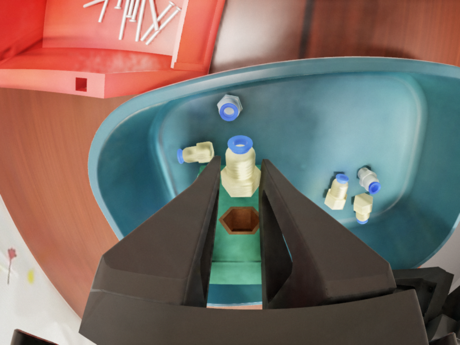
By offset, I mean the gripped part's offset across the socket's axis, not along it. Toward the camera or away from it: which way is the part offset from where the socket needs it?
Away
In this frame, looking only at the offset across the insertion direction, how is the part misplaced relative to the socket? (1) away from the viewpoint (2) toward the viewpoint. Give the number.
1
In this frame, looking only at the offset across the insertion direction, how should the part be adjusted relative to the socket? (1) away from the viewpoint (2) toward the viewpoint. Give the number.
2
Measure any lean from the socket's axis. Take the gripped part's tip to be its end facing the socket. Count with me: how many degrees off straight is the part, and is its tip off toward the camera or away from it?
12 degrees, away from the camera.
